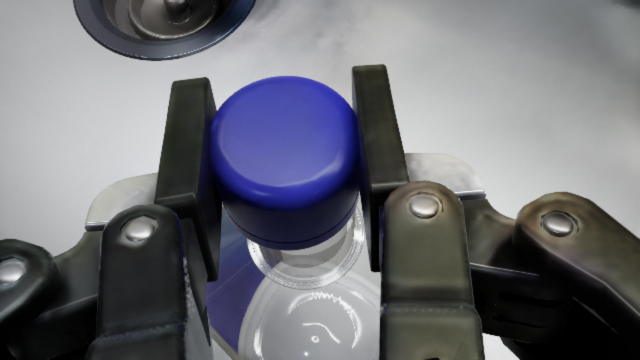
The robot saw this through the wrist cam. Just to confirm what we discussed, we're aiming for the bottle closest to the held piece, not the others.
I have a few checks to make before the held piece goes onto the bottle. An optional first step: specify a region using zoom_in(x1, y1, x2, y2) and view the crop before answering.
zoom_in(170, 110, 390, 330)
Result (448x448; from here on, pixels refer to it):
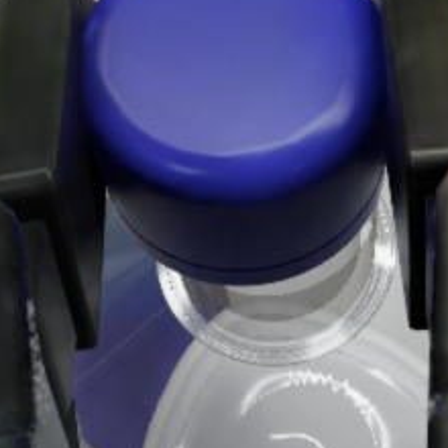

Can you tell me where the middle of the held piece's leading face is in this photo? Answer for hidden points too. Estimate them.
(245, 158)

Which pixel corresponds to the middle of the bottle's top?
(267, 187)

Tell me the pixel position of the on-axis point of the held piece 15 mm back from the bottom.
(235, 84)

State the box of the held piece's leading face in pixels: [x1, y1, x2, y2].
[106, 40, 386, 287]

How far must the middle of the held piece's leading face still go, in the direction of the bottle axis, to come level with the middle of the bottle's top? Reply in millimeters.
9 mm

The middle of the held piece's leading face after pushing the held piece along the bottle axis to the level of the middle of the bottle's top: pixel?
(251, 188)

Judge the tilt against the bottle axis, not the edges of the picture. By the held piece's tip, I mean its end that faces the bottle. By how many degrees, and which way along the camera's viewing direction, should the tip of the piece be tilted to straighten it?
6° away from the camera

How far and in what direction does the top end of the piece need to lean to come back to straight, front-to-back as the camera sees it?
6° toward the camera

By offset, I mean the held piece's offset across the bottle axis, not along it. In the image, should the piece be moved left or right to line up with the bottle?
Right

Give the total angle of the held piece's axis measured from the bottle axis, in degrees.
6 degrees
